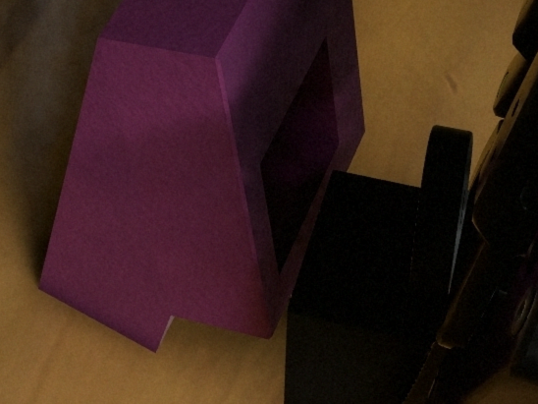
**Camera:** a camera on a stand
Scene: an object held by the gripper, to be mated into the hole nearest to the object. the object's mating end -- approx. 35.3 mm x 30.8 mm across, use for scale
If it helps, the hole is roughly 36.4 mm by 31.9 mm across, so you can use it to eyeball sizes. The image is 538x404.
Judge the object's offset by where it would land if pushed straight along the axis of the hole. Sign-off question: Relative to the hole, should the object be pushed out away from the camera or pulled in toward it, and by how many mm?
Out away from the camera, 5 mm
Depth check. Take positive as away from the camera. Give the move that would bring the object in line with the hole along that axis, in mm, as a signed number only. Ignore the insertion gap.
+5
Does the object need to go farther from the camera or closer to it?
Farther from the camera, by 5 mm.
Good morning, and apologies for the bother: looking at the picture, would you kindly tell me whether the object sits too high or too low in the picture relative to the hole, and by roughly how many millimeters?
Too low, by 25 mm
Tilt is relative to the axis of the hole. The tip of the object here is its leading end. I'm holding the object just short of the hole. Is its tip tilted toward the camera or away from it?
Toward the camera.
